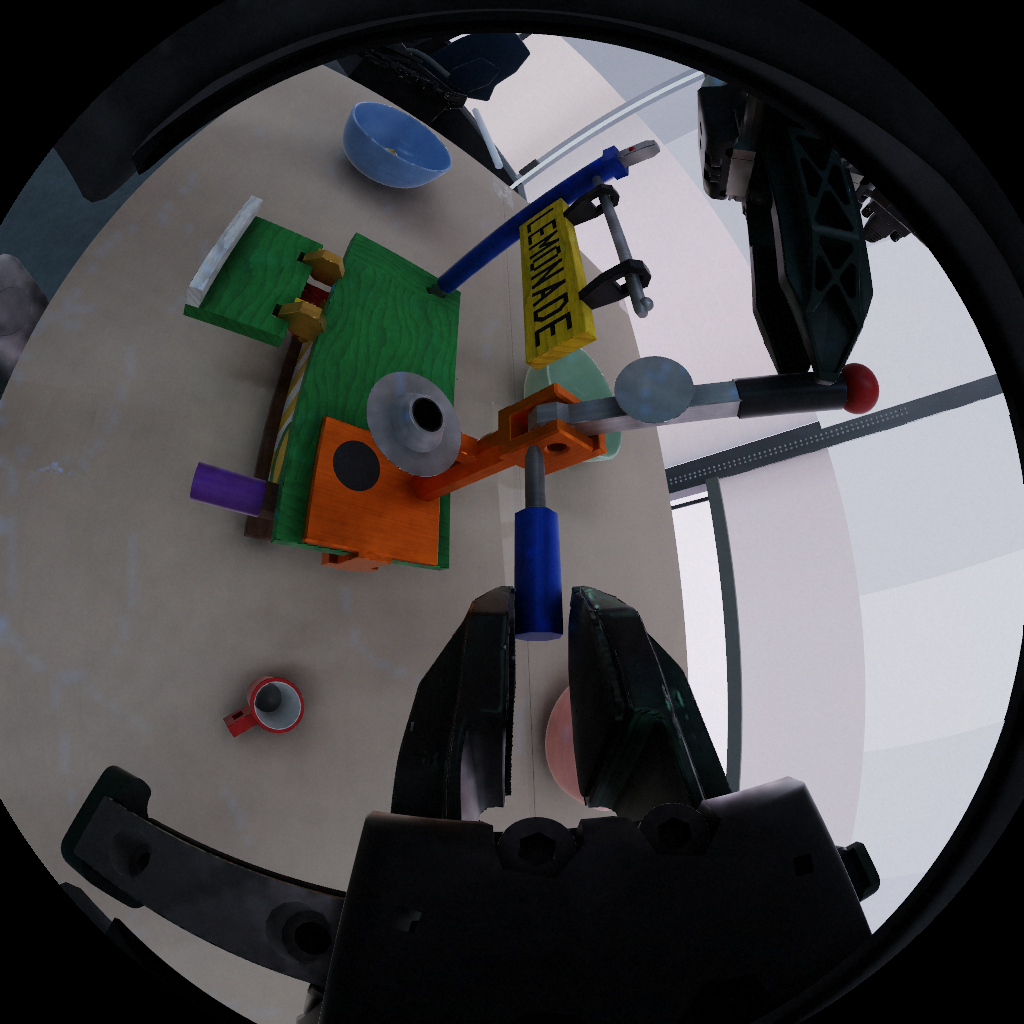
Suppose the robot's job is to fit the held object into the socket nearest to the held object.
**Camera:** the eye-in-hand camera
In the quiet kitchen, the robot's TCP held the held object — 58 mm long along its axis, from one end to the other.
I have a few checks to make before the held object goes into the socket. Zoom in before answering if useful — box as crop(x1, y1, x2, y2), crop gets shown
crop(460, 410, 600, 550)
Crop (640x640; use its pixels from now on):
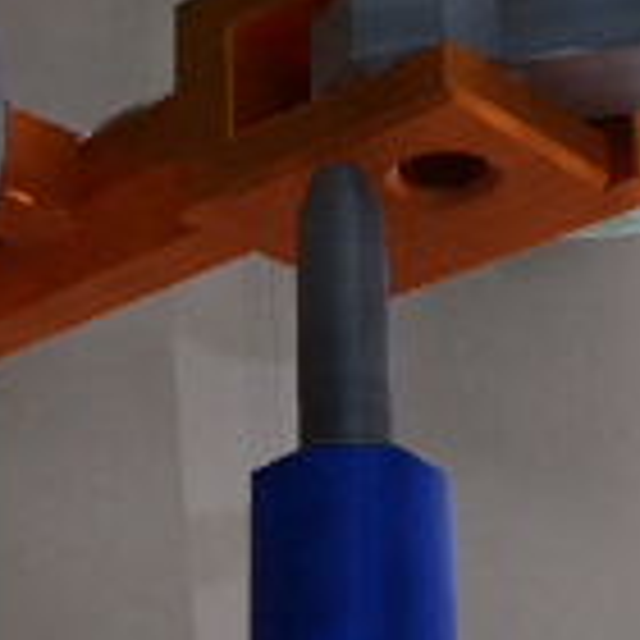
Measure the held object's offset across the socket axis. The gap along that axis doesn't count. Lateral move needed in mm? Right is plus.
7.3 mm
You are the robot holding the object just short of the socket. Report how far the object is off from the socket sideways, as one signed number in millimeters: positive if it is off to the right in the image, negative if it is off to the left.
-7.3 mm
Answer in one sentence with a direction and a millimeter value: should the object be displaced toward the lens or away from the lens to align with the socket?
It should be displaced 3.1 mm away from the lens.
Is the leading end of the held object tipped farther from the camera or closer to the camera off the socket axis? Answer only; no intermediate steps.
farther
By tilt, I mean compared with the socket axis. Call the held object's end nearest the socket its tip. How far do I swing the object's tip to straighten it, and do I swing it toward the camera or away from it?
12°, toward the camera
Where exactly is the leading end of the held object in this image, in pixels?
[338, 174]
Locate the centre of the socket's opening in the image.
[444, 177]
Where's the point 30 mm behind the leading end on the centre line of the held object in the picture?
[349, 571]
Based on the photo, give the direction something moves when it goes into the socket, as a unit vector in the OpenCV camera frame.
[-0.01, -0.96, 0.30]
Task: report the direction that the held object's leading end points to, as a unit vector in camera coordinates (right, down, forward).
[0.01, -0.88, 0.48]
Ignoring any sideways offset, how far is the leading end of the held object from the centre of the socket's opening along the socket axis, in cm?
0.09 cm
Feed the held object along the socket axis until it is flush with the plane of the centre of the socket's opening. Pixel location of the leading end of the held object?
[337, 162]
